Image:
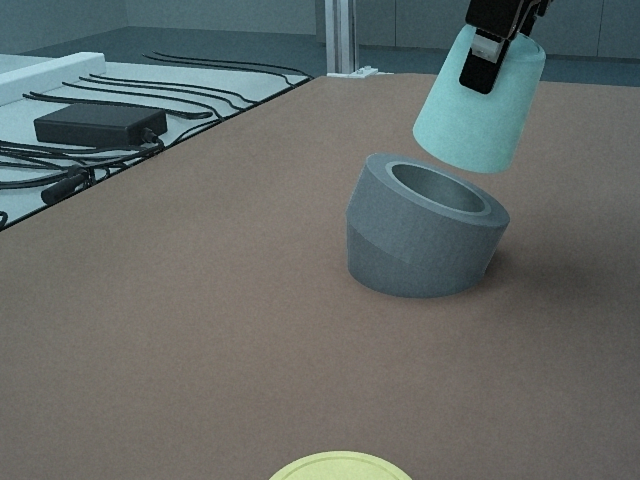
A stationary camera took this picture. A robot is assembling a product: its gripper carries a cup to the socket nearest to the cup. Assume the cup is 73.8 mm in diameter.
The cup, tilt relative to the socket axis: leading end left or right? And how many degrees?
2 deg right

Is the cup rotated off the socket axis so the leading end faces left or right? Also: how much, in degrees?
2 deg right

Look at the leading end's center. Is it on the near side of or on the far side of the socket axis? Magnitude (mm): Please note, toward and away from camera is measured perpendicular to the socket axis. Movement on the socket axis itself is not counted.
Unclear from this view: probably between 6.0 mm to the near side and 6.0 mm to the far side. I'd look again from closer, or from another side.

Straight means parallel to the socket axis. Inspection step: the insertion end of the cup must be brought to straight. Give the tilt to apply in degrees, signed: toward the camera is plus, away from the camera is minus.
13°

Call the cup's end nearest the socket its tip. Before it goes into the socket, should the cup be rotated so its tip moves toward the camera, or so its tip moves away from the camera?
It should be rotated so its tip moves toward the camera.
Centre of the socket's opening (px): [438, 187]
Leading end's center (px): [462, 144]
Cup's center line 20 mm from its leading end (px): [472, 120]
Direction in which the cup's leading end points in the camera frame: [-0.24, 0.78, 0.57]
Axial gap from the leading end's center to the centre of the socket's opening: 37.0 mm
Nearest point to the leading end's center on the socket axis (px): [459, 141]
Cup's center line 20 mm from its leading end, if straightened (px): [474, 118]
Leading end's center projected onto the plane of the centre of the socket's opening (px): [441, 190]
